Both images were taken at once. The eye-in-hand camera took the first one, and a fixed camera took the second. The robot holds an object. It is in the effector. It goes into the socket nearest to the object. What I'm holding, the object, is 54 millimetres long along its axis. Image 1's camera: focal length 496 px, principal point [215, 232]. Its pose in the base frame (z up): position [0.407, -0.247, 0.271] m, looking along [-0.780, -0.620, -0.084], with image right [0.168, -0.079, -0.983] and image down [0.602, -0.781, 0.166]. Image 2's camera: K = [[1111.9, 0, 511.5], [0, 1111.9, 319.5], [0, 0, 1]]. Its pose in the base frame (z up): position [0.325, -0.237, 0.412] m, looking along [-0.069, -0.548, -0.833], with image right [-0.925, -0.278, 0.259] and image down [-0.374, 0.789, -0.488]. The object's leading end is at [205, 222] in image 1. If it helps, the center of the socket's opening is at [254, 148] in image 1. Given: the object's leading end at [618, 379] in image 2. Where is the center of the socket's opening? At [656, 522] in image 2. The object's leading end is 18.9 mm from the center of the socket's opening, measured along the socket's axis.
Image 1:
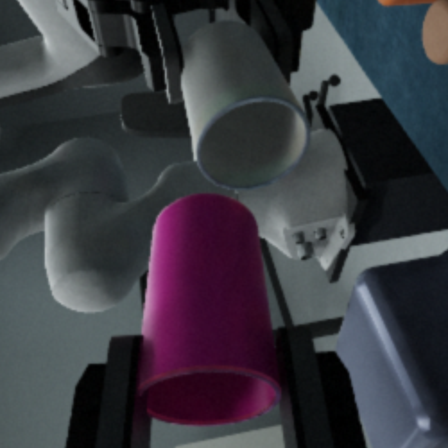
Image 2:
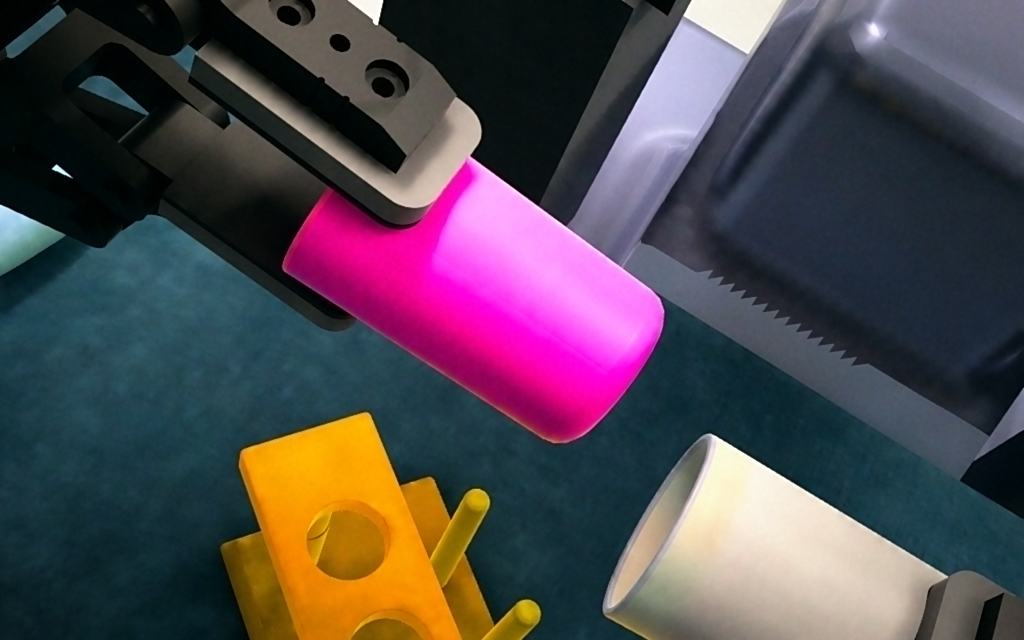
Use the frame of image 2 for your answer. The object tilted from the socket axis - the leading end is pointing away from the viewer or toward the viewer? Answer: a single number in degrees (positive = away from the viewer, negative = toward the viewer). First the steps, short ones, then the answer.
If it were straight, the object would be seen about 86° from end-on
It's seen about 79° from end-on
Its back end leans 86 - 79 = 7° toward the viewer, so its leading end points away from the viewer
Final answer: 7
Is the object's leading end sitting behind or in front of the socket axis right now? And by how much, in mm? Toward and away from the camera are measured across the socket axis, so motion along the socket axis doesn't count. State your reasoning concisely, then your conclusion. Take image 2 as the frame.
Image 2: leading end at [618, 379], socket at [656, 522]
Image 1: leading end at [205, 222], socket at [254, 148]
Let g be the gap along the axis, d the offset away from image 2's camera, and s the offset downward in image 2
s ≈ -17.2 mm
In image 2 it looks 16.7 mm out along the axis: 0.99 g + 0.16 d + 0.01 s = 16.7
In image 1 it looks -20.6 mm across the axis (right is positive): 0.67 d + 0.74 s = -20.6
Solving: g = 18.9 mm, d = -11.7 mm
Final answer: 11.7 mm in front
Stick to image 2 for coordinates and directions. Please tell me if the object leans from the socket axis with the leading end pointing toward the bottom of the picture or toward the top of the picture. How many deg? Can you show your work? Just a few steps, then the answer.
Leading end at [618, 379]
30 mm back along its center line: [470, 269]
If it were straight, that would be at [461, 284]
The difference has a component of 16.0 px toward the top of the picture
At about 6.14 px/mm, that's 16.0 / 6.14 = 2.6 mm
Its back end leans asin(2.6 / 30) = 5° that way, so its leading end points toward the bottom of the picture
Final answer: 5° down
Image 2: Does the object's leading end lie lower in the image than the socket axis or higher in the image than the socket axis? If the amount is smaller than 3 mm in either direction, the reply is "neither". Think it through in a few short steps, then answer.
Leading end at [618, 379], socket at [656, 522]
Gap along the axis ≈ 18.9 mm
Pushed straight in, it lands at [718, 439]
Its miss has a component of 102.8 px toward the top of the picture
Scale that way ≈ 5.99 px/mm
Offset = 102.8 / 5.99 = 17.2 mm
Final answer: Higher
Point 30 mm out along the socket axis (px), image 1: [280, 219]
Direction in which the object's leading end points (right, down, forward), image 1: [-0.04, -0.77, 0.64]
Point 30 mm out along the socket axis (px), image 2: [507, 431]
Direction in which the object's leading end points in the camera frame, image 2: [0.80, 0.59, 0.08]
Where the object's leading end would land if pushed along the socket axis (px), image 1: [195, 178]
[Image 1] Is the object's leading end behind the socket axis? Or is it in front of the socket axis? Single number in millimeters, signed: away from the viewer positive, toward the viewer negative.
4.9
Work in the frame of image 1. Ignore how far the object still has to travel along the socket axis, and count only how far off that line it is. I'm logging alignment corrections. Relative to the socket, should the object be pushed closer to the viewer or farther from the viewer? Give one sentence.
It should be pushed closer to the viewer.
